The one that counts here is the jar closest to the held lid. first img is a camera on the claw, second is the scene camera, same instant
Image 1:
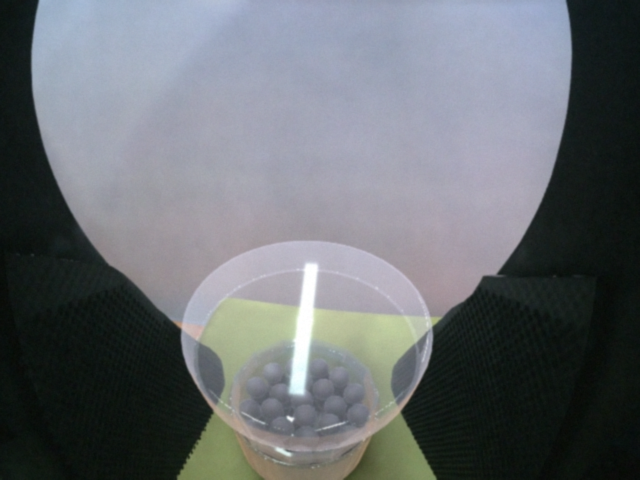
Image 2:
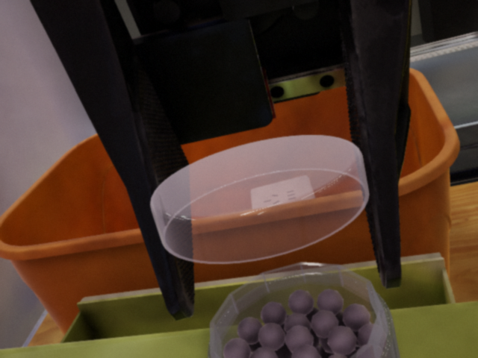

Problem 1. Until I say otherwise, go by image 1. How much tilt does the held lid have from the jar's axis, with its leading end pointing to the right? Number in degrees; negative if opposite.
+1
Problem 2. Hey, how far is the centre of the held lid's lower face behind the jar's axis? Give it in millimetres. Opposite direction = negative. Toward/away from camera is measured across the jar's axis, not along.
-7
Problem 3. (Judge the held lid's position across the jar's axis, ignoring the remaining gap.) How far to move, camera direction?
7 mm away from the camera.
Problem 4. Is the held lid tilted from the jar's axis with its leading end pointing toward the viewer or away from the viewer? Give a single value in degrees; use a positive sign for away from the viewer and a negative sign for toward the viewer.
+6
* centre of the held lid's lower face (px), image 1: (306, 340)
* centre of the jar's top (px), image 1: (304, 389)
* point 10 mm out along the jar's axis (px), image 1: (304, 373)
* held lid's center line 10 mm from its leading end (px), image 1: (306, 314)
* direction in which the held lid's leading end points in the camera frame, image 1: [-0.03, 0.84, 0.54]
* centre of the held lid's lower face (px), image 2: (262, 209)
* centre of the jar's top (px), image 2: (292, 316)
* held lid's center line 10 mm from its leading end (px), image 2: (254, 176)
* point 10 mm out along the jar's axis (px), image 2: (284, 290)
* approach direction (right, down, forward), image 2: [0.27, 0.87, 0.42]
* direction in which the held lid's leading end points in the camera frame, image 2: [0.24, 0.92, 0.32]
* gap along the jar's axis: 34 mm
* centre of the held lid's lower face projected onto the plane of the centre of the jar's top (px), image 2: (290, 301)
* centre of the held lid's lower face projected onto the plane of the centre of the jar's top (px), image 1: (305, 405)
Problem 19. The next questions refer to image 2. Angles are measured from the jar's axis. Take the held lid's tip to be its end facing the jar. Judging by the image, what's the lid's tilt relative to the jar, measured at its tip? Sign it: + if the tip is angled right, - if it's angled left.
-2°
